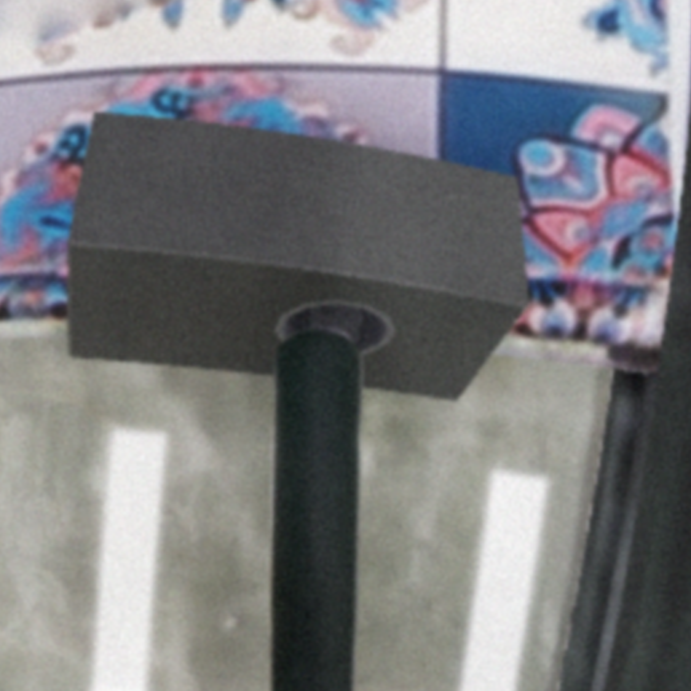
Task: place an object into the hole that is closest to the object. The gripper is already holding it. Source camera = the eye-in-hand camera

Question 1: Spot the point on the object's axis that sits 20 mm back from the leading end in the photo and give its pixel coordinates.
(316, 450)
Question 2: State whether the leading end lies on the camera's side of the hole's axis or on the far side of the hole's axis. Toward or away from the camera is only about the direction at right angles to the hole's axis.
Camera's side
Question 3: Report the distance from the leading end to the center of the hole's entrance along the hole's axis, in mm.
8.5
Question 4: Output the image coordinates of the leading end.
(319, 337)
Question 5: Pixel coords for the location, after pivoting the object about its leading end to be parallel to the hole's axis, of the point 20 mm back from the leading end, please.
(315, 450)
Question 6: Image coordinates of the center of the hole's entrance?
(334, 330)
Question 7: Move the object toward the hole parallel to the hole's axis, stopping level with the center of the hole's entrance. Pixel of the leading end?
(320, 293)
